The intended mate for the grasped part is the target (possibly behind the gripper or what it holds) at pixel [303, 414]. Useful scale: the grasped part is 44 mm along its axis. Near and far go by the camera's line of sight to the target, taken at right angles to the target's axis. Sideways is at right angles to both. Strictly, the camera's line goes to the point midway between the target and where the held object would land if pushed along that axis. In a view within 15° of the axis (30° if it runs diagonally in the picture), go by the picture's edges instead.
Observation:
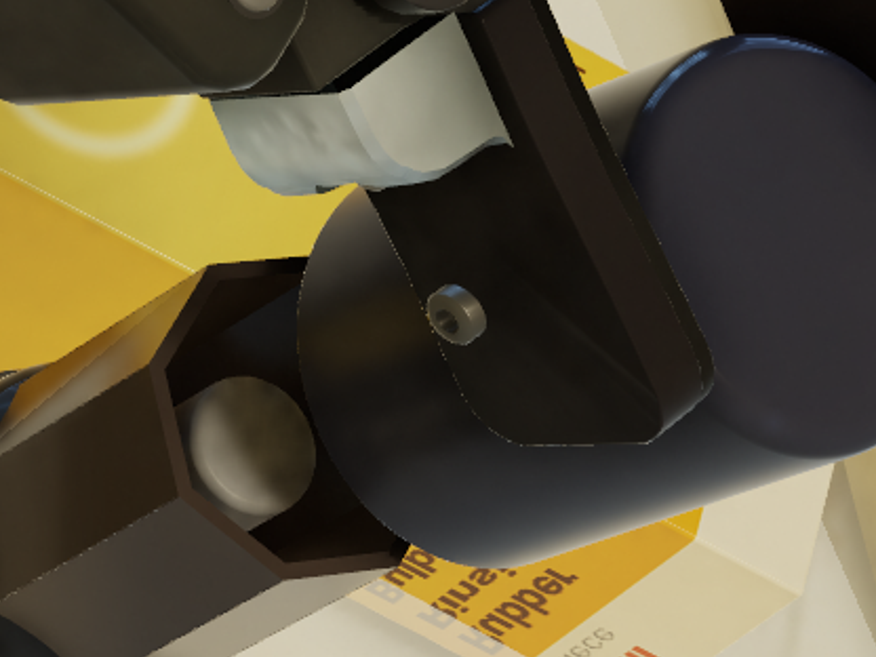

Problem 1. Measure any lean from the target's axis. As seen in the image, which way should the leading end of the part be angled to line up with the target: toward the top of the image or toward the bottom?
bottom
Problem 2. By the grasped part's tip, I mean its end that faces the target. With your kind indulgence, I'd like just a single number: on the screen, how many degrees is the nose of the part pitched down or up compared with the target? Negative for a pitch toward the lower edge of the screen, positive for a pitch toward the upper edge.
+6.2°
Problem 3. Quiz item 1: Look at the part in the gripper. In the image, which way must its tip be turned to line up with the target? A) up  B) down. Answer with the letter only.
B
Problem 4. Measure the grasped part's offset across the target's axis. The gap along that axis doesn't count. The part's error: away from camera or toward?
Away from the camera.
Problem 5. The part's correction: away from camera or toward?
Toward the camera.
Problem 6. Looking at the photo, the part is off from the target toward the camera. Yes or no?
No
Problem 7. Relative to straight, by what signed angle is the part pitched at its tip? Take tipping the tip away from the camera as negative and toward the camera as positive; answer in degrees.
+2.9°
